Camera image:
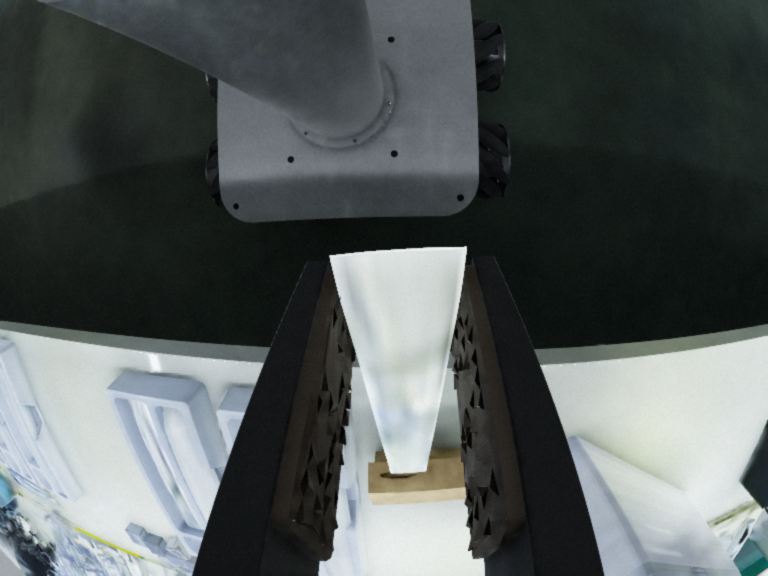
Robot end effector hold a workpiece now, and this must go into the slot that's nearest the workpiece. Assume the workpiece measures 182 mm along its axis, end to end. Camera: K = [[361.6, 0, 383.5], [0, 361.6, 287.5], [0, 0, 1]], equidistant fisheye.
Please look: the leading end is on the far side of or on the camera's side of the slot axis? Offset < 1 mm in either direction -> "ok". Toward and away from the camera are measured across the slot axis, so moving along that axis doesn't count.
ok

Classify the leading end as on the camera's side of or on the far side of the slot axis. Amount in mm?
0 mm

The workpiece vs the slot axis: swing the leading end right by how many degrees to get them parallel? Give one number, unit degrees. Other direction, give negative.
-1

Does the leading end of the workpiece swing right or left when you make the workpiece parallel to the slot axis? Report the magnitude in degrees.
left, 1°

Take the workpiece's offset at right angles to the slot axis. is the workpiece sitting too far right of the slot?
yes

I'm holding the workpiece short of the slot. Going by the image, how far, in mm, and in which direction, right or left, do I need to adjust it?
6 mm, left

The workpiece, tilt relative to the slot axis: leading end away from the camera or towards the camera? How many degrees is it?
away, 7°

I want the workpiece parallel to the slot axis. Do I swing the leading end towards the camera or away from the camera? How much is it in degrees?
towards, 7°

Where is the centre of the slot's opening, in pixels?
[398, 474]

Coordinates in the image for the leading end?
[408, 472]

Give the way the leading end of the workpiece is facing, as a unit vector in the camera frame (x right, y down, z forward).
[0.07, 0.63, 0.77]

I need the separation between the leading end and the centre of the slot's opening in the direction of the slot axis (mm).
6 mm

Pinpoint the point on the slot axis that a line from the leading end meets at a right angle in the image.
[398, 471]

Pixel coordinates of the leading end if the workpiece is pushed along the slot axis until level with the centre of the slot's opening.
[408, 474]
